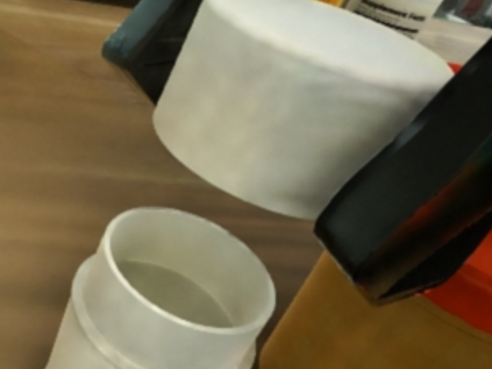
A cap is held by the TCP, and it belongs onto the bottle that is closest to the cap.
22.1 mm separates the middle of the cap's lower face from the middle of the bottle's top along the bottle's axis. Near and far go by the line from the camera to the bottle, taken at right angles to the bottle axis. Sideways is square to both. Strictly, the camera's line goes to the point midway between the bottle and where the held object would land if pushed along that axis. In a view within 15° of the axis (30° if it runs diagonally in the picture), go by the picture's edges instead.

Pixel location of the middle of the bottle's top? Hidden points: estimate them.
[189, 262]
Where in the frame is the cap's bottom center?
[259, 150]
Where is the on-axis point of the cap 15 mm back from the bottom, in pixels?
[308, 58]
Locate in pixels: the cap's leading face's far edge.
[277, 115]
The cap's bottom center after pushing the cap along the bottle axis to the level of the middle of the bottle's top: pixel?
[201, 257]
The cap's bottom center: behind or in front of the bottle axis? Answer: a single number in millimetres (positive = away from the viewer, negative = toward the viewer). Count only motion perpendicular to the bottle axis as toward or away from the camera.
3
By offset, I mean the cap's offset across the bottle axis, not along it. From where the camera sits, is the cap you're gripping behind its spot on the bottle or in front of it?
Behind
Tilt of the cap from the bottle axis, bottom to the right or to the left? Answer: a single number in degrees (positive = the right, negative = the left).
0
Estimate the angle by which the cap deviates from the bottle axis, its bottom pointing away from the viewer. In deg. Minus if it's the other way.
0
